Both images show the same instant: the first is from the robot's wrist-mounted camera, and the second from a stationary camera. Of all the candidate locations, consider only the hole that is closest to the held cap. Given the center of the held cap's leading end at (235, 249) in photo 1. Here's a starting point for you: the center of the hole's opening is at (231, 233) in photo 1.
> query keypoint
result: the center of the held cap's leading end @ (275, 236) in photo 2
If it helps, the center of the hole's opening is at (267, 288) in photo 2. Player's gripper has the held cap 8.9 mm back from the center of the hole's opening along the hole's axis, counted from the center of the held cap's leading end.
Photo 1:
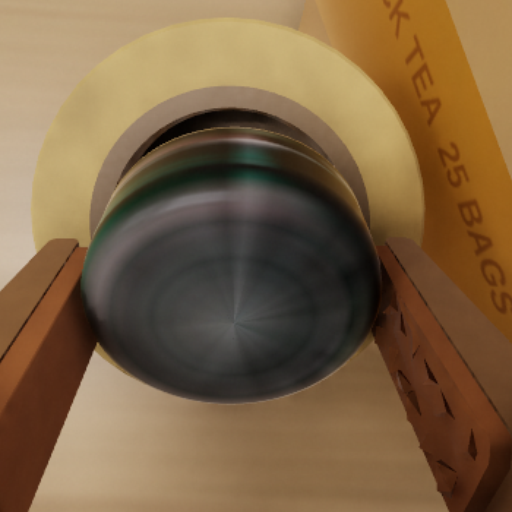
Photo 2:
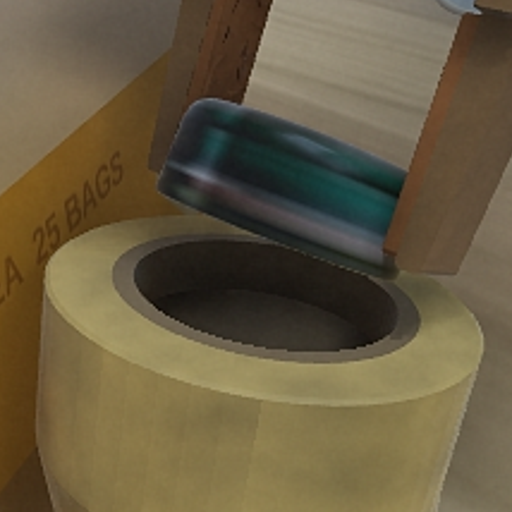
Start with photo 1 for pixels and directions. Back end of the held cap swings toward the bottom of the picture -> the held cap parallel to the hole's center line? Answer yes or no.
no
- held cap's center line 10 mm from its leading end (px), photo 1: (235, 290)
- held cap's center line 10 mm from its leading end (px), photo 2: (297, 177)
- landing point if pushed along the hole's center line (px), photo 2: (266, 287)
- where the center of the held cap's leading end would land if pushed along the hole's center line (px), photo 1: (235, 236)
